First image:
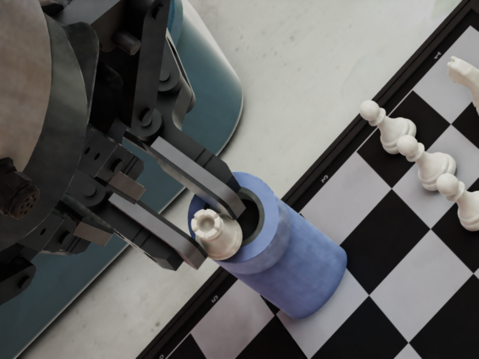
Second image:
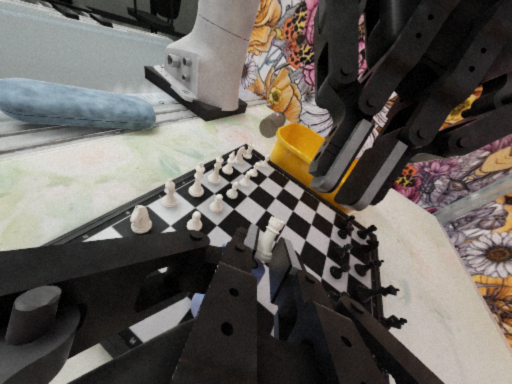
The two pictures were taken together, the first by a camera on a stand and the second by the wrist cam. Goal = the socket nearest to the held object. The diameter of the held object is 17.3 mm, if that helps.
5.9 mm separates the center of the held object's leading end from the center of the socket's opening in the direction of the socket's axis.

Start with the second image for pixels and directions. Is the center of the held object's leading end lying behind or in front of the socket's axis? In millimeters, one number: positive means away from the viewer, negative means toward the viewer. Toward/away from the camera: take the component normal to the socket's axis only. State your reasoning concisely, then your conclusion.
The second image: leading end at [259, 255], socket at [243, 257]
The first image: leading end at [219, 237], socket at [233, 216]
Let g be the gap along the axis, d the offset away from the second image's camera, and s the offset to the right in the second image
s ≈ 8.8 mm
In the second image it looks 6.6 mm out along the axis: 0.93 g + 0.36 d - 0.01 s = 6.6
In the first image it looks -1.5 mm out along the axis: 0.24 g - 0.97 d + 0.05 s = -1.5
Solving: g = 5.9 mm, d = 3.4 mm
Answer: 3.4

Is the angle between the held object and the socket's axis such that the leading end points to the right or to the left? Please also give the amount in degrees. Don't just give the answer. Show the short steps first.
Leading end at [259, 255]
20 mm back along its center line: [272, 230]
If it were straight, that would be at [272, 230]
The difference has a component of 0.6 px to the left
At about 1.44 px/mm, that's 0.6 / 1.44 = 0.4 mm
Its rear end leans asin(0.4 / 20) = 1° that way, so its leading end points to the right
Answer: 1° right

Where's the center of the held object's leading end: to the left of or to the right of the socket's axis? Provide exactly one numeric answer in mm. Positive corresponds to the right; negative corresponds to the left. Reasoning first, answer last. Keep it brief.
Leading end at [259, 255], socket at [243, 257]
Gap along the axis ≈ 5.9 mm
Pushed straight in, it lands at [255, 262]
Its miss has a component of 12.7 px to the right
Scale that way ≈ 1.45 px/mm
Offset = 12.7 / 1.45 = 8.8 mm
Answer: 8.8
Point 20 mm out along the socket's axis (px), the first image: [223, 207]
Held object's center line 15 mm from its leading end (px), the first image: [212, 230]
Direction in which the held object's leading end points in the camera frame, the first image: [0.16, 0.21, 0.96]
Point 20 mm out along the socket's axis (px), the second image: [257, 232]
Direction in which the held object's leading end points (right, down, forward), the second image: [-0.47, 0.88, 0.00]
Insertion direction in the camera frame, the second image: [-0.49, 0.87, 0.00]
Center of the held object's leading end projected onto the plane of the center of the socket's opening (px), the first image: [222, 239]

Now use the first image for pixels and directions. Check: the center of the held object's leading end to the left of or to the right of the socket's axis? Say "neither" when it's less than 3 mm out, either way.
Left

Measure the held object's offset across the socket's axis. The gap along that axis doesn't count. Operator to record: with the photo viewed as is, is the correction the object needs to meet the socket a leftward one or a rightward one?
Rightward

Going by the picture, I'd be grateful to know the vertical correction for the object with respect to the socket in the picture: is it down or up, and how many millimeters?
Up, 8.5 mm

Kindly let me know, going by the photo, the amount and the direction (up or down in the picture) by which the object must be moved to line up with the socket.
Up, 8.5 mm
